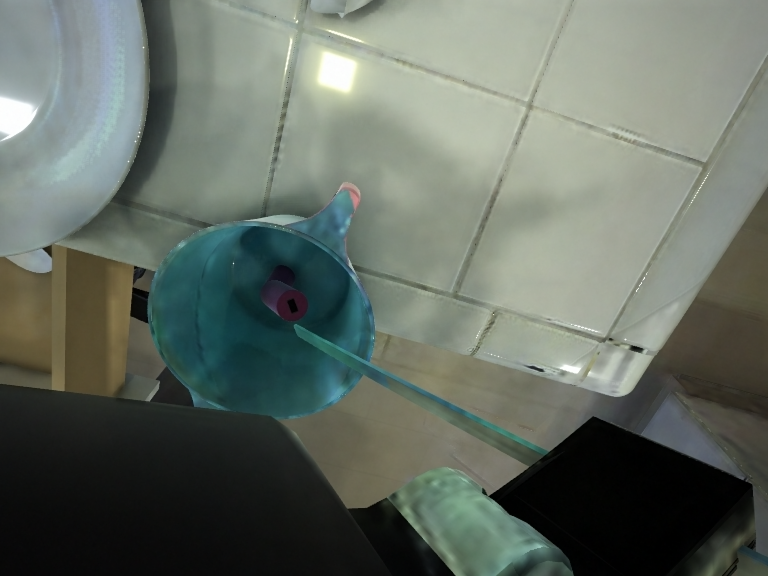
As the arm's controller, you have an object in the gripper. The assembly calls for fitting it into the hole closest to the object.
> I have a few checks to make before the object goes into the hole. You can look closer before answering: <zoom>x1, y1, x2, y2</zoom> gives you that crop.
<zoom>240, 280, 340, 380</zoom>
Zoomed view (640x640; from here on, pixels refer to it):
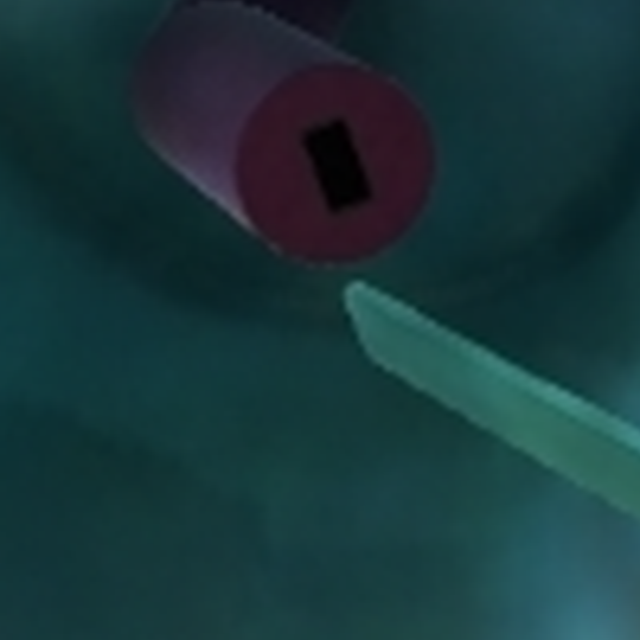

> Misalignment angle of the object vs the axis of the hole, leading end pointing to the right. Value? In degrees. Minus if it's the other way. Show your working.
Leading end at (362, 318)
20 mm back along its center line: (504, 390)
If it were straight, that would be at (466, 402)
The difference has a component of 39.3 px to the right
At about 18.7 px/mm, that's 39.3 / 18.7 = 2.1 mm
Its back end leans asin(2.1 / 20) = 6° that way, so its leading end points to the left
Answer: -6

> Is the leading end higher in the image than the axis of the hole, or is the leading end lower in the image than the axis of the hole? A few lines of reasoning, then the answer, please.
Leading end at (362, 318), hole at (337, 165)
Gap along the axis ≈ 30.5 mm
Pushed straight in, it lands at (241, 220)
Its miss has a component of 46.1 px toward the bottom of the picture
Scale that way ≈ 14.56 px/mm
Offset = 46.1 / 14.56 = 3.2 mm
Answer: lower
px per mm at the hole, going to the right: 14.6
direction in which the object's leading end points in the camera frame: [-0.53, -0.11, 0.84]
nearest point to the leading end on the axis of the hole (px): (472, 254)
